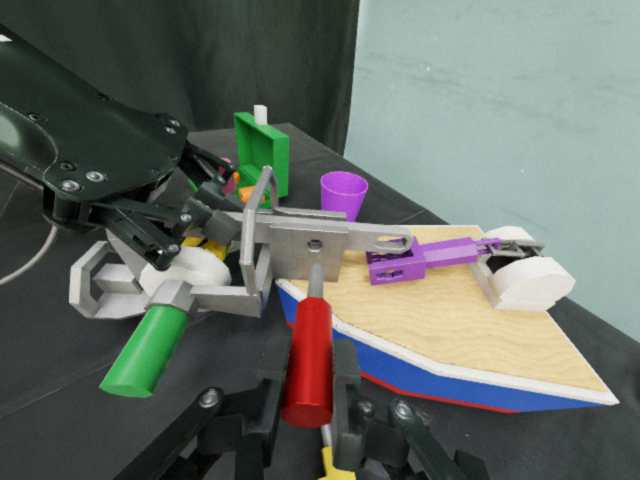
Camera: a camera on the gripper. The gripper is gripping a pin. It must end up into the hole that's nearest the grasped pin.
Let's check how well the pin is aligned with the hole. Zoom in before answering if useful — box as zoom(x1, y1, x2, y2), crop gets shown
zoom(250, 220, 350, 320)
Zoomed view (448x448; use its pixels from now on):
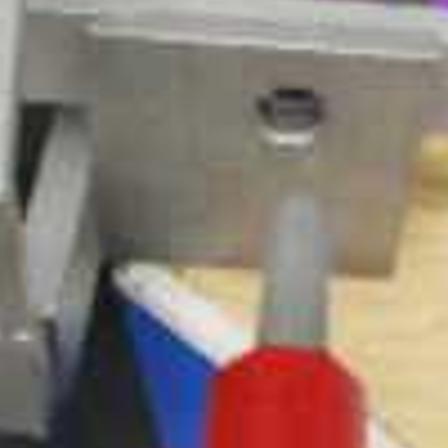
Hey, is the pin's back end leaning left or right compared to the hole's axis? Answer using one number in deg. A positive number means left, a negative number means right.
1.2
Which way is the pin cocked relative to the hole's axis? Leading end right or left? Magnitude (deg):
Right, 1.2°
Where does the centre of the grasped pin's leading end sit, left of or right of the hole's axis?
Right
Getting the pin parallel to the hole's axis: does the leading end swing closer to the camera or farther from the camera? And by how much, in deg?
Closer, 11.9°
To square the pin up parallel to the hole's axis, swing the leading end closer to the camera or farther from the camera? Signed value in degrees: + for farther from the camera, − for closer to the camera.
-11.9
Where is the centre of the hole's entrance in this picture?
(291, 116)
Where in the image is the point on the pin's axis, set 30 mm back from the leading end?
(289, 376)
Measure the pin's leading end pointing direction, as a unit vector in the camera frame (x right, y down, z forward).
[0.03, -0.51, 0.86]
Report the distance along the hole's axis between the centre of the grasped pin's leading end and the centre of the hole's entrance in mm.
17.4 mm
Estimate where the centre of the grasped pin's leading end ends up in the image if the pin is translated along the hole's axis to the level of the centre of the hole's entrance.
(304, 115)
